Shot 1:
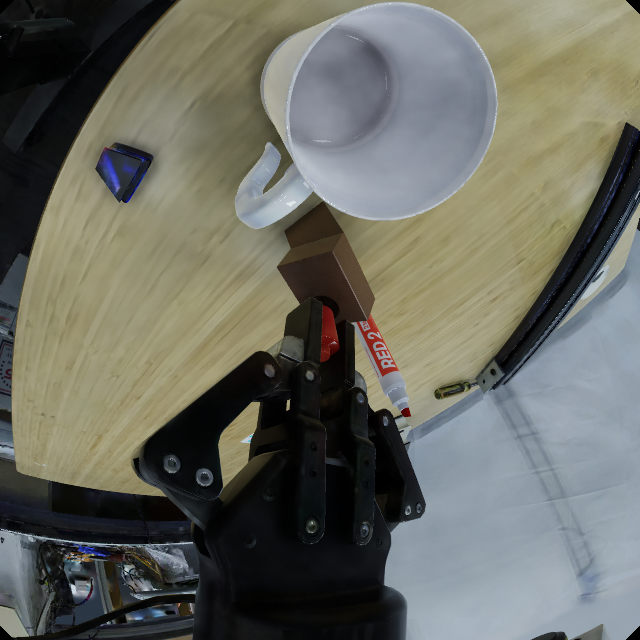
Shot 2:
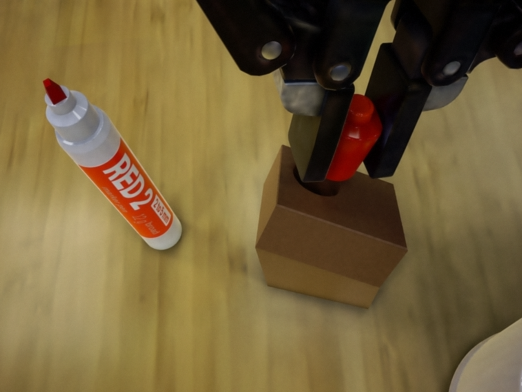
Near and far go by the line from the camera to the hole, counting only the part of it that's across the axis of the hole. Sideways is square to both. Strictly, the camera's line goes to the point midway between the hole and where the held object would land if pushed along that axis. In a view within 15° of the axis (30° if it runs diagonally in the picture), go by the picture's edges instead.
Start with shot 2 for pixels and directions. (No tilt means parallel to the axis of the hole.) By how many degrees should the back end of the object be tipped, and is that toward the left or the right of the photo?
3°, toward the right.
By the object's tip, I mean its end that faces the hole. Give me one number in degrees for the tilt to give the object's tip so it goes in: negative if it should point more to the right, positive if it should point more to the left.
+3°
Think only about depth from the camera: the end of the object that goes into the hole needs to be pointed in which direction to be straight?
Toward the camera
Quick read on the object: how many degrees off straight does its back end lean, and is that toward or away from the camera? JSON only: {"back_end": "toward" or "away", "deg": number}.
{"back_end": "toward", "deg": 21}
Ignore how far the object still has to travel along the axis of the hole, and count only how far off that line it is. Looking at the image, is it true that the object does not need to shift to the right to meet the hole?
Yes
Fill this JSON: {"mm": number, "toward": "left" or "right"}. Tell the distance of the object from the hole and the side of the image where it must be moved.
{"mm": 2.6, "toward": "left"}
